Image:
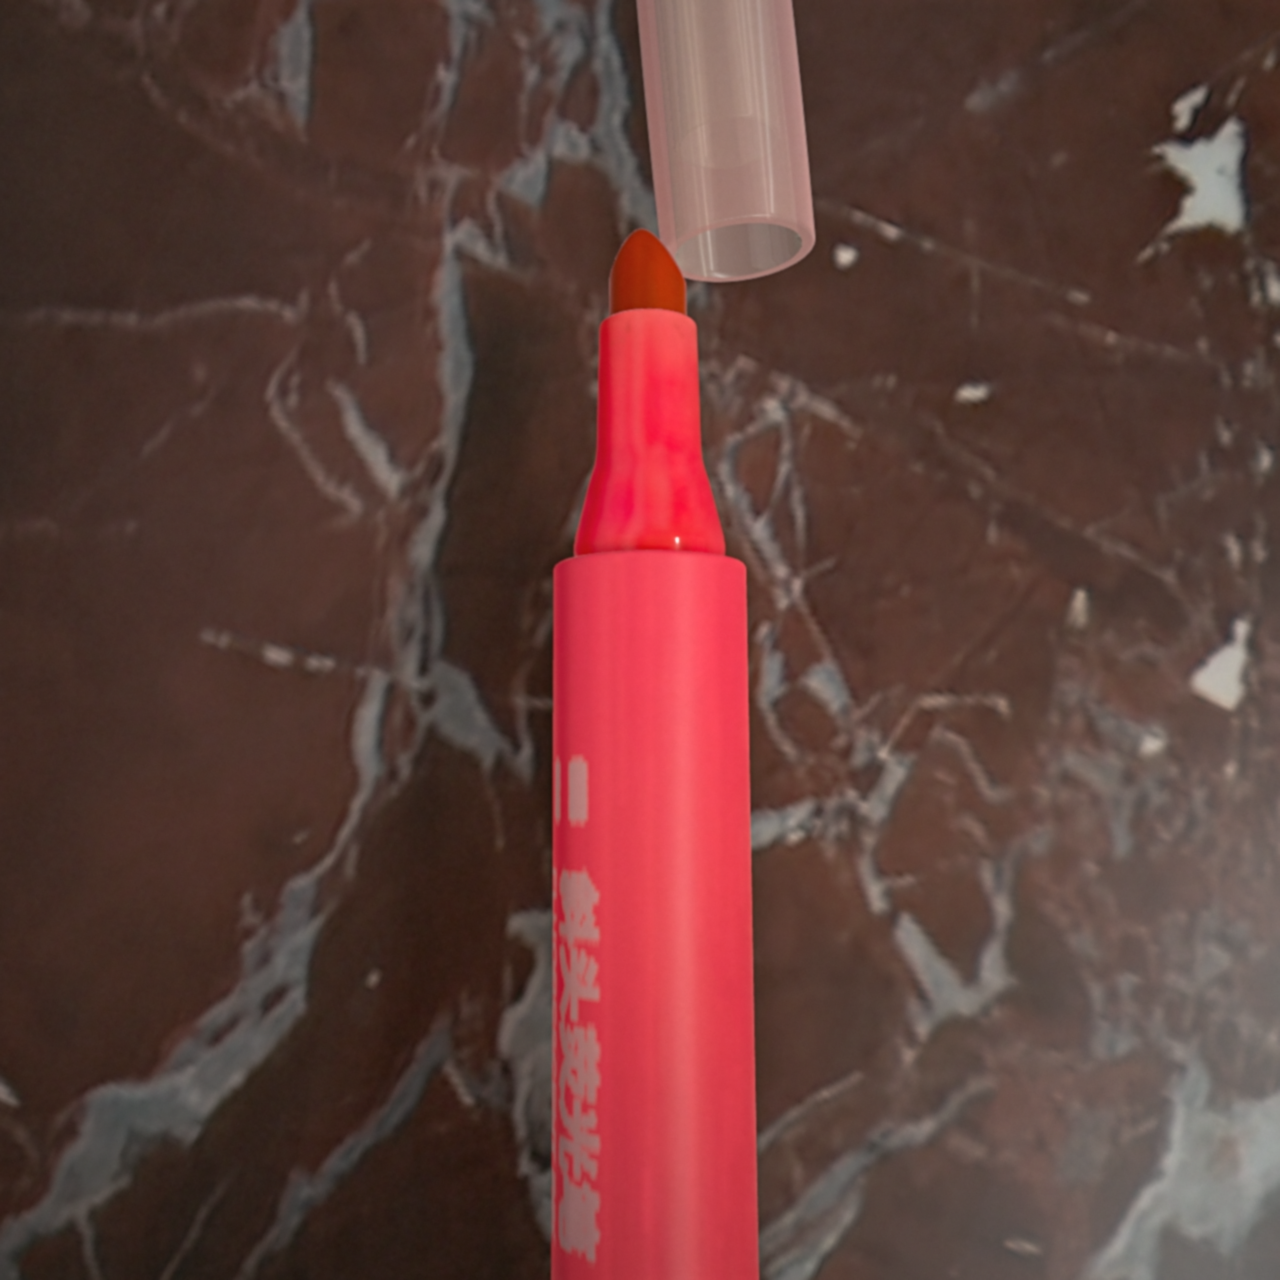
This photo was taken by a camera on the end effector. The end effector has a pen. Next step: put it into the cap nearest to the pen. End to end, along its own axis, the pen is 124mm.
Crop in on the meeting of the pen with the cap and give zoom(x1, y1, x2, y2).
zoom(200, 0, 870, 670)
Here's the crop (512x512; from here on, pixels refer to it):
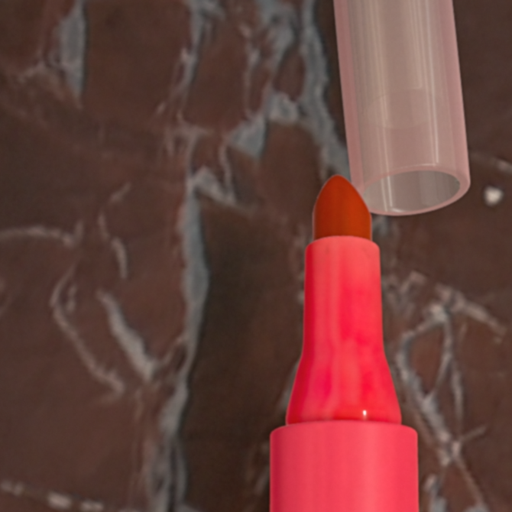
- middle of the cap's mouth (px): (411, 192)
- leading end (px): (341, 184)
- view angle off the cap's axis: 67°
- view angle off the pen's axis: 66°
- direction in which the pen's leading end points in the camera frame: [-0.01, -0.99, 0.11]
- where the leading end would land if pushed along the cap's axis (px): (337, 134)
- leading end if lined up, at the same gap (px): (415, 234)
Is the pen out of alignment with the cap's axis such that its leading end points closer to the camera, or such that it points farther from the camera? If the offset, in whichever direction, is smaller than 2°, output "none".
none
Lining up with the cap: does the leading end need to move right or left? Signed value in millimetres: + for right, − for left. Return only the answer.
8
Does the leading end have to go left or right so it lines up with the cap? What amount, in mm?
8 mm right
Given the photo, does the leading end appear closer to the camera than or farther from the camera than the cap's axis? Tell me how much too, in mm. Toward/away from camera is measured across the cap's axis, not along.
17 mm closer
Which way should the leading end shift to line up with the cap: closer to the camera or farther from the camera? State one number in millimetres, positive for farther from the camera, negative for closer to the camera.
17
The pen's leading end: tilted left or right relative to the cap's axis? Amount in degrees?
5° right
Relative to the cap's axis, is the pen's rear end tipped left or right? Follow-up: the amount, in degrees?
5° left
